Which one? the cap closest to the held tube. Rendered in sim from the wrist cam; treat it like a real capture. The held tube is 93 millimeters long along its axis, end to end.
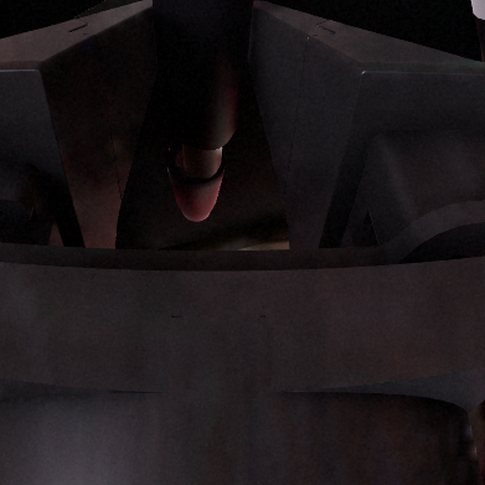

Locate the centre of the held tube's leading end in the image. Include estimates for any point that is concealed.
(202, 165)
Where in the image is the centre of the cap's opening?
(195, 159)
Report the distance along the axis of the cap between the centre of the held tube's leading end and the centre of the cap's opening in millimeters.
1 mm
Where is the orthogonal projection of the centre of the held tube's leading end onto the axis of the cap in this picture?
(196, 156)
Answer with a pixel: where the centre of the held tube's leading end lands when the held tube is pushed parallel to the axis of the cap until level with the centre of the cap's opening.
(202, 167)
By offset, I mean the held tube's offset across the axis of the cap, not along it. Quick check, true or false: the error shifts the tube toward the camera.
True
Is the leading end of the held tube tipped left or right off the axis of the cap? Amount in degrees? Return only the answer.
right, 1°
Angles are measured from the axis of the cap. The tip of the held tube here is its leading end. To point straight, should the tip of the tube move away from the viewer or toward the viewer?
away
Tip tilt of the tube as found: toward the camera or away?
As found, the tip is tilted 5° toward the camera.
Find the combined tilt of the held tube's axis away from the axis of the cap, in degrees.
5°
